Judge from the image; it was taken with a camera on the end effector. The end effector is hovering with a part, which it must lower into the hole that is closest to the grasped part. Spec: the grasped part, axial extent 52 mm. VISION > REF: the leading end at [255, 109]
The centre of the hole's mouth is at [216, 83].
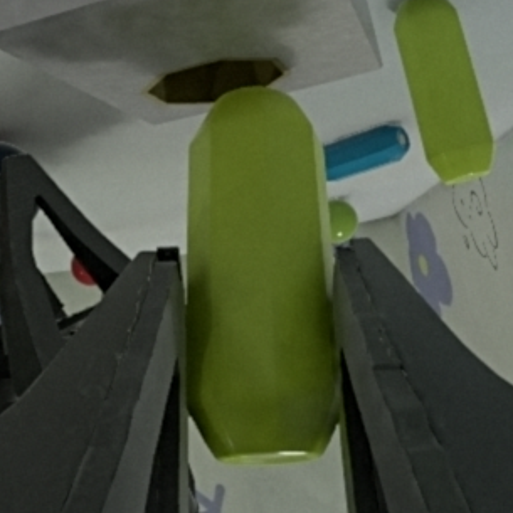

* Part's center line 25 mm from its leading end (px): [260, 261]
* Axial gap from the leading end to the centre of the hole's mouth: 5.1 mm
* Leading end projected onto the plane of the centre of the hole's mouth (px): [249, 78]
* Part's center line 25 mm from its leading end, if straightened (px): [286, 270]
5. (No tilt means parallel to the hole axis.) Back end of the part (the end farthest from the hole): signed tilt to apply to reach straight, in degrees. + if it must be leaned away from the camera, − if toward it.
19°
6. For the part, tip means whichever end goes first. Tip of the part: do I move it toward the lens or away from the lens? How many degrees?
Toward the lens, 19°
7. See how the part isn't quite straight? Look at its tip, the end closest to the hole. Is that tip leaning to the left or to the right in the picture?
Right
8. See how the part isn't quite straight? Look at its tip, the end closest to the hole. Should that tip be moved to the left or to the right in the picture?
Left
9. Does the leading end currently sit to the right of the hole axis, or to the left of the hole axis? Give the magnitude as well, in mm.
5.2 mm right
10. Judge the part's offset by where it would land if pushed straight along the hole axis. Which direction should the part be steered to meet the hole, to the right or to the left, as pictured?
It should be steered to the left.
